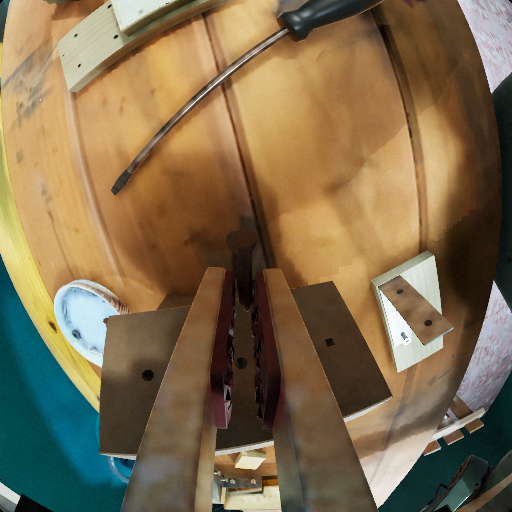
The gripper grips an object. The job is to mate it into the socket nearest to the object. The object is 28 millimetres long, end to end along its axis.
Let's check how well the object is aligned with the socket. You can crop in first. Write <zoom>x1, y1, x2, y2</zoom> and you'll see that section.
<zoom>170, 220, 340, 390</zoom>
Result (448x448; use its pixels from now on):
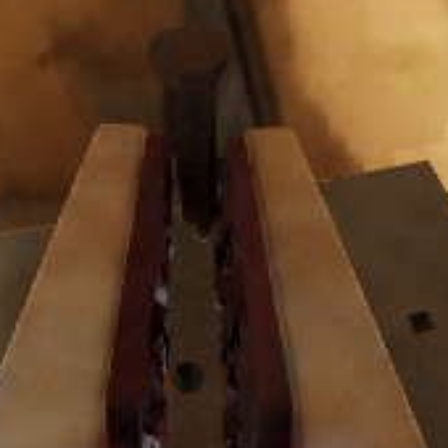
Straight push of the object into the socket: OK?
No. Tilt the object's tail end 5° toward the viewer, pivoting on its leading end. Shift the object 3.0 mm to the left and 7.7 mm toward the viewer. Then guide it straight in.
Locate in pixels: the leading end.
(201, 239)
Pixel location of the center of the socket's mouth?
(187, 377)
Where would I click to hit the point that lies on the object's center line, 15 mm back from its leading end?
(195, 147)
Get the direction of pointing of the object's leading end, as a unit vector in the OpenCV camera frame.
[0.02, 0.80, 0.61]
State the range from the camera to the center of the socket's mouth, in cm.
9.8 cm
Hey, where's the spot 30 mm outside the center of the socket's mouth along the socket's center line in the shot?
(176, 269)
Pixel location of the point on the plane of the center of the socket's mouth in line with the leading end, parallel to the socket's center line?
(204, 330)
